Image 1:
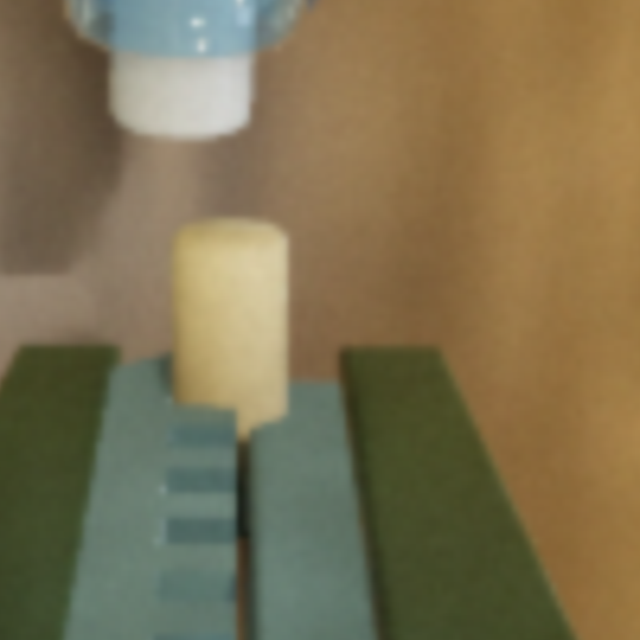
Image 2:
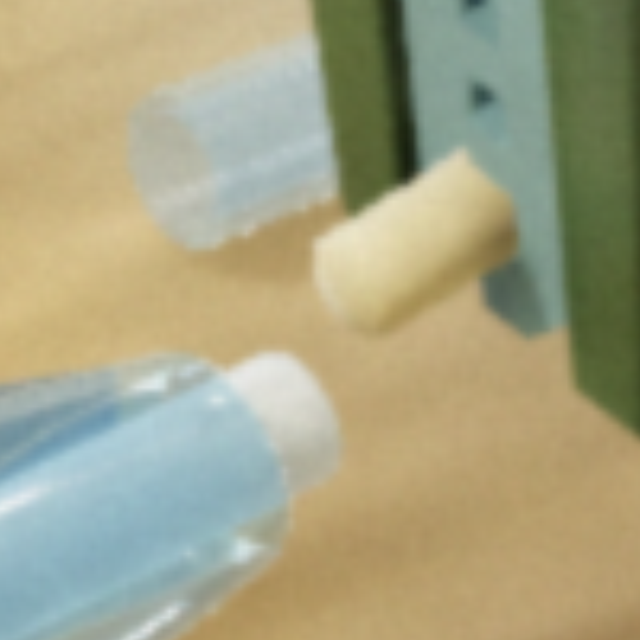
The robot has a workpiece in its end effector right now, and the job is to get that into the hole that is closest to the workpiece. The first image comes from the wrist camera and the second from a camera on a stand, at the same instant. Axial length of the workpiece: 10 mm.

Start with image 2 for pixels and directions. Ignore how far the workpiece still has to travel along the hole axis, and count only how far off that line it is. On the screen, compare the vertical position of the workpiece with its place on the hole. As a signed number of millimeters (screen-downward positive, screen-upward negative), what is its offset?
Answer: -3 mm

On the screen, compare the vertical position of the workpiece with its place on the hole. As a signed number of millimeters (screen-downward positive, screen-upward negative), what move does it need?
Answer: +3 mm

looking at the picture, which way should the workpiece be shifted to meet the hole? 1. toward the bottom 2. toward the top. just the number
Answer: 1

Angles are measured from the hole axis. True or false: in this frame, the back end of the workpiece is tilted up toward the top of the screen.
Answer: True

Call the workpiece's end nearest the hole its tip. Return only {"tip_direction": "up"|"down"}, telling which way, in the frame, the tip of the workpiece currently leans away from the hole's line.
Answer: {"tip_direction": "down"}

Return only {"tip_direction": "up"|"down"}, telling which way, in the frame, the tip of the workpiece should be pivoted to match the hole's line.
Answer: {"tip_direction": "up"}
